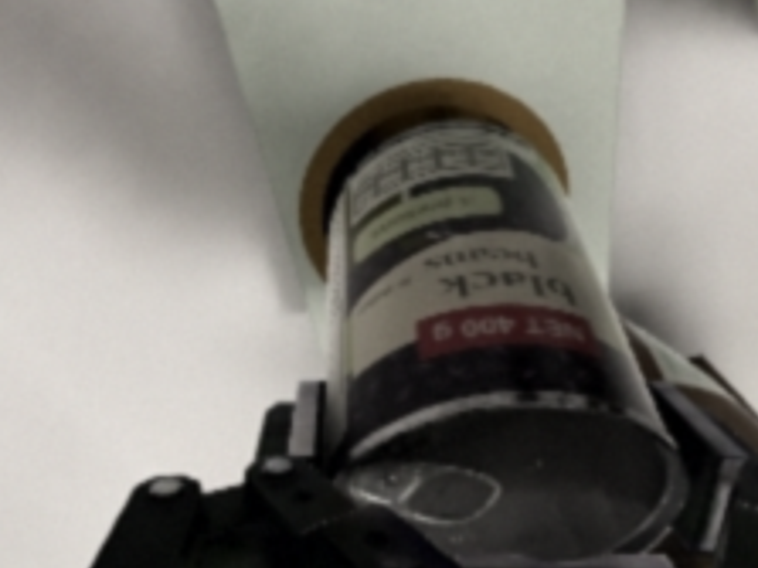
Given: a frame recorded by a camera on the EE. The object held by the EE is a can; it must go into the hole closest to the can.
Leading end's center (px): x=444, y=230
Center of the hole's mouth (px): x=432, y=218
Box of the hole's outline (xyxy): [322, 105, 544, 309]
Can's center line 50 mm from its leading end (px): x=464, y=337
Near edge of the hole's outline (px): x=412, y=109
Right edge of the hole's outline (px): x=544, y=194
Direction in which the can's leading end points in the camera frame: [-0.01, -0.73, 0.68]
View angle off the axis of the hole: 28.6°
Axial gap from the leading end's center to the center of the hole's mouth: 16.4 mm
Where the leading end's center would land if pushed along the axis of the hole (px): x=440, y=206
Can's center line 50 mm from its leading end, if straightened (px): x=462, y=325
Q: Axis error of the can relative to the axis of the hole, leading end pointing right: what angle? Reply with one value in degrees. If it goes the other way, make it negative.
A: -0.1
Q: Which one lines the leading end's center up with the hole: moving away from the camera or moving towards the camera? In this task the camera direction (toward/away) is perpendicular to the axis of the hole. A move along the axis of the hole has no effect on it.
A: Away
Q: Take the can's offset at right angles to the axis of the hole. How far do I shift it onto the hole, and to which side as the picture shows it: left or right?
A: 3.4 mm to the left
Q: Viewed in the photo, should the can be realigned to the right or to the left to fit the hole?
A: Left
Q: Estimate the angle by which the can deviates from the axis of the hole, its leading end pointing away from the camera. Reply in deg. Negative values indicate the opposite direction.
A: -4.9
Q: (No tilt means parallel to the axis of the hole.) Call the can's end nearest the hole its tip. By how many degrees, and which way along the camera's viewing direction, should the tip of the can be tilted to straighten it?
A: 4.9° away from the camera
